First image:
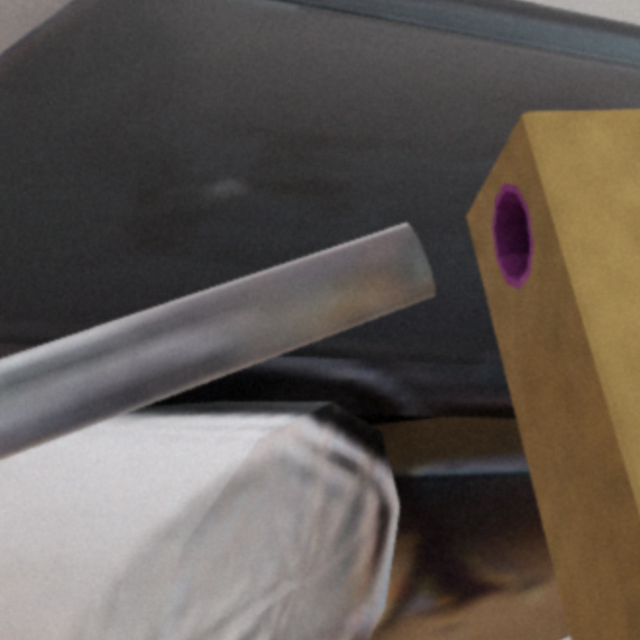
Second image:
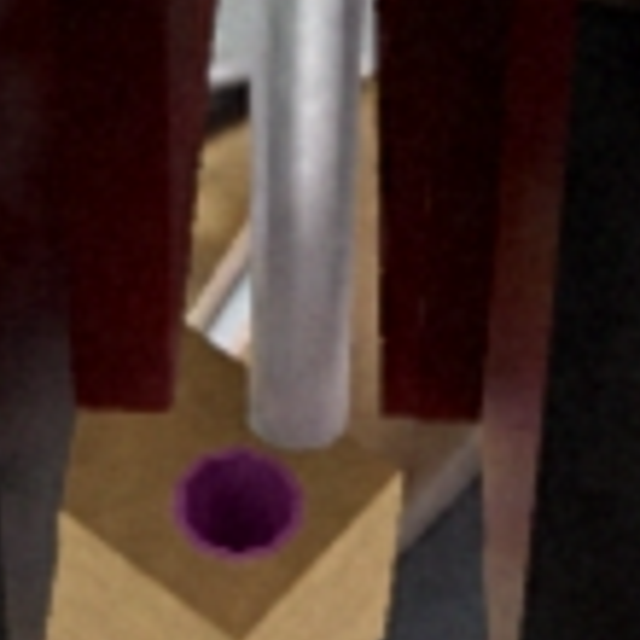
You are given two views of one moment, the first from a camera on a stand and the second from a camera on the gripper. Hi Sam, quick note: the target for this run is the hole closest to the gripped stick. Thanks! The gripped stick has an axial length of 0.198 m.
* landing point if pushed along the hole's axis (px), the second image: (295, 464)
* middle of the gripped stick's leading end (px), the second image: (297, 417)
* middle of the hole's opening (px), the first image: (511, 235)
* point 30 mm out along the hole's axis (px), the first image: (113, 276)
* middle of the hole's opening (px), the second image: (238, 503)
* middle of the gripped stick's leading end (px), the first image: (421, 258)
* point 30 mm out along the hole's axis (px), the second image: (238, 269)
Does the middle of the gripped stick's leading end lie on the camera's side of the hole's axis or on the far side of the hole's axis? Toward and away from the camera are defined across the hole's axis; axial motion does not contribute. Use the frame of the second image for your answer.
far side
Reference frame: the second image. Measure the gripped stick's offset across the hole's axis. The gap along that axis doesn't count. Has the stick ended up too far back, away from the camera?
Yes
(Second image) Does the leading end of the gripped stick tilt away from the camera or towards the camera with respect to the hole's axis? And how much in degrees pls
towards, 15°
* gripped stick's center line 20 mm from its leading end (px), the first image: (176, 346)
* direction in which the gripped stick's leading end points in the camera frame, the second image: [-0.01, 0.89, 0.45]
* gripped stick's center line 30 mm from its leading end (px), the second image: (307, 70)
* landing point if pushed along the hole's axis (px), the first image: (492, 250)
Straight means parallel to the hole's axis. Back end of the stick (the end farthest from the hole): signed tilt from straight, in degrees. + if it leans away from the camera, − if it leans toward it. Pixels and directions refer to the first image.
7°
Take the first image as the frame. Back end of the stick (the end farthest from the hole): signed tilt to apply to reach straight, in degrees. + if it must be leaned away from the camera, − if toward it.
-7°
